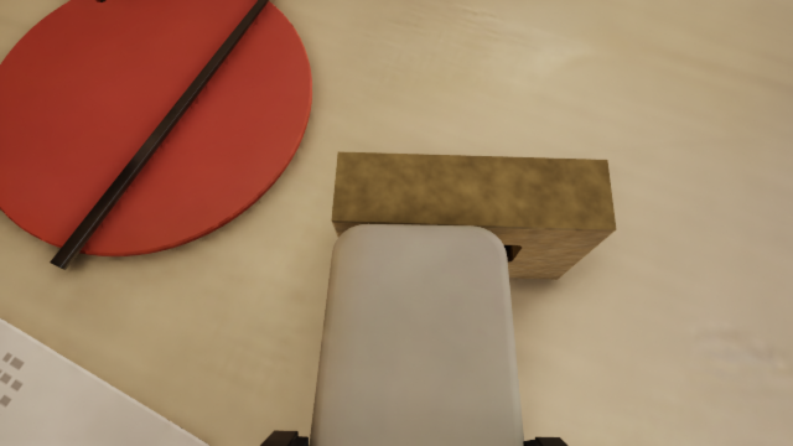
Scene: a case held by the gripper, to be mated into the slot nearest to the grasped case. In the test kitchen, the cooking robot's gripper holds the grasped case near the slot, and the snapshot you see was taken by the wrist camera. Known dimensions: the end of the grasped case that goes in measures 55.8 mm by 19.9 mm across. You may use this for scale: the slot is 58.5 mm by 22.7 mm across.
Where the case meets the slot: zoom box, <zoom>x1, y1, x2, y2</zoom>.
<zoom>200, 66, 580, 446</zoom>
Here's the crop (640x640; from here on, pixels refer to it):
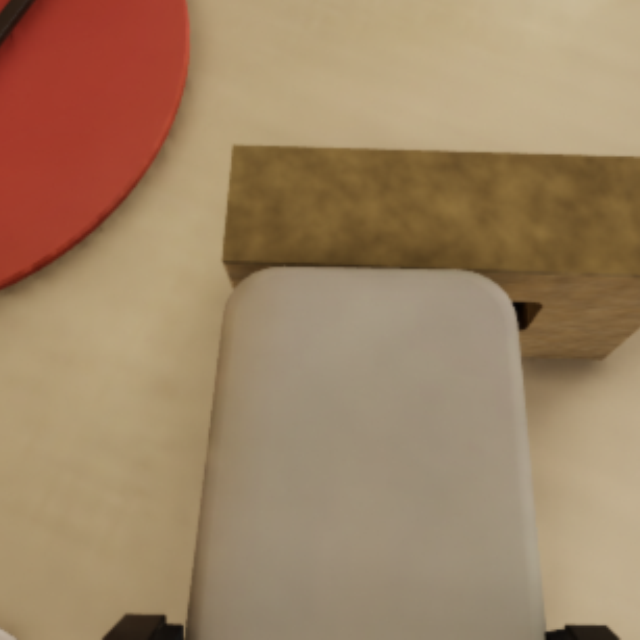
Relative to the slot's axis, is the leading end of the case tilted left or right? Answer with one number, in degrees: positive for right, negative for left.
-1
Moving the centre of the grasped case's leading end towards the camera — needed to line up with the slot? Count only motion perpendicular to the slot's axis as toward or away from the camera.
No
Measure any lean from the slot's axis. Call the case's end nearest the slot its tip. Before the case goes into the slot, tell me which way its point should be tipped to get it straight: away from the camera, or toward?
Toward
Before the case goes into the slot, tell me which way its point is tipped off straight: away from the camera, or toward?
Away
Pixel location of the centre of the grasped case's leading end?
(369, 288)
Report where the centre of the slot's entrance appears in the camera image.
(409, 313)
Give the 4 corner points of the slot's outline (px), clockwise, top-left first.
(281, 293), (545, 302), (524, 331), (287, 323)
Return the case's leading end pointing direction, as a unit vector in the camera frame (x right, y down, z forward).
[0.04, -0.85, 0.53]
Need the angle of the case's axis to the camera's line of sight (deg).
60°
